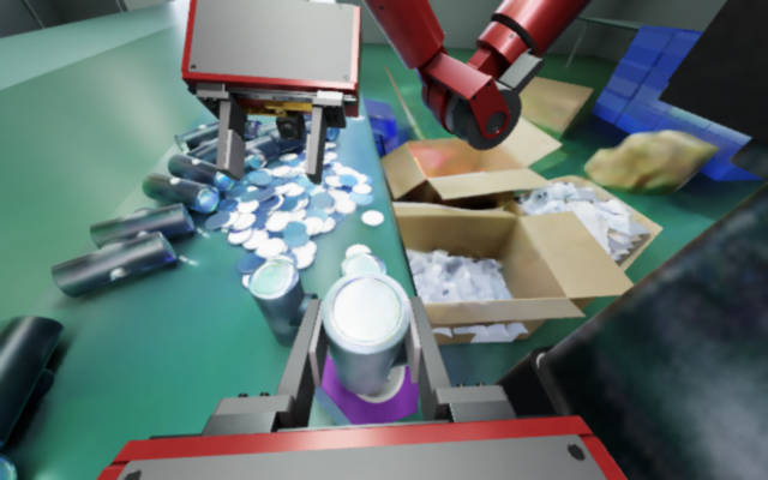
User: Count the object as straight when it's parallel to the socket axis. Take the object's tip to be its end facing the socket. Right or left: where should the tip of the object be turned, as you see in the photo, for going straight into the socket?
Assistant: left
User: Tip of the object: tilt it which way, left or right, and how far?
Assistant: 14° to the left
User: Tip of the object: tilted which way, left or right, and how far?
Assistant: 14° to the right
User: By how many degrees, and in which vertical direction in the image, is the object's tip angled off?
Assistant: 4° down
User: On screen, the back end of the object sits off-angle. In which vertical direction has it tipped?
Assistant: Up
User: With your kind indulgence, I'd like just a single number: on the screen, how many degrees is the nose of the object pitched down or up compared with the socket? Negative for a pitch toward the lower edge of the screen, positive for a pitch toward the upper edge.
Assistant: -4°
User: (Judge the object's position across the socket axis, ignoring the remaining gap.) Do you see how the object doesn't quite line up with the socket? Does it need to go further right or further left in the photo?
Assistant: It needs to go further right.
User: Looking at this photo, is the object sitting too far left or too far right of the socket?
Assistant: It's sitting too far left.
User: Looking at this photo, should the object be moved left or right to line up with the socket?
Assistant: It should be moved right.
